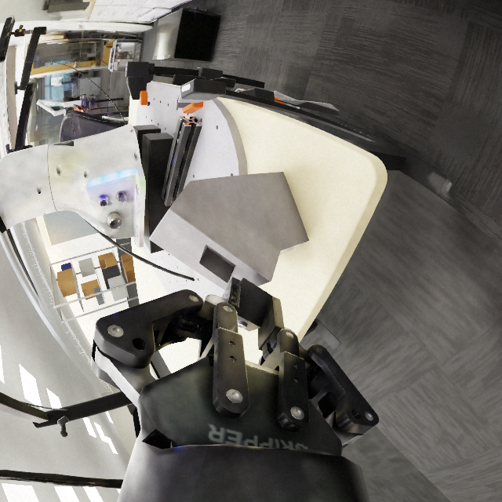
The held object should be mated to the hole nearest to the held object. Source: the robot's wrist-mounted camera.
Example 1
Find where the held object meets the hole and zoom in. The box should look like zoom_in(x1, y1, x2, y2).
zoom_in(190, 180, 390, 380)
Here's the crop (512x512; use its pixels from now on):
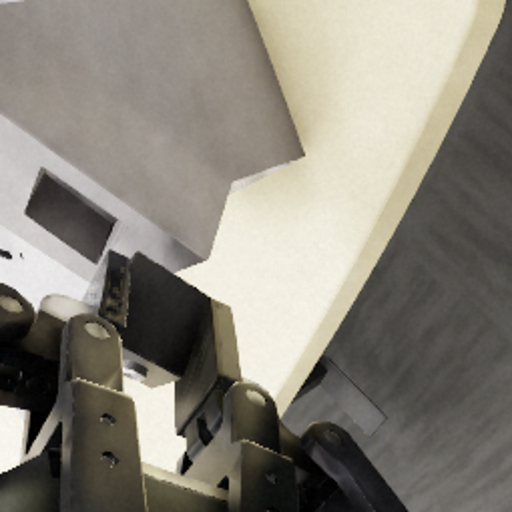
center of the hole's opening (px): (71, 220)
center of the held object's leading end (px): (160, 285)
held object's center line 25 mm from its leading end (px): (130, 366)
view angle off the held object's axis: 68 deg
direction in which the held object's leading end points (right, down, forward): [0.32, -0.80, 0.50]
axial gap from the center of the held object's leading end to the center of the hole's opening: 11.1 mm
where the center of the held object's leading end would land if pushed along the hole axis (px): (171, 253)
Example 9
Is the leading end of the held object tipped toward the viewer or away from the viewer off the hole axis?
toward
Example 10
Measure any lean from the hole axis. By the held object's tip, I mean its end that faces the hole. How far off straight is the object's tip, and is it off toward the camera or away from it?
6°, toward the camera
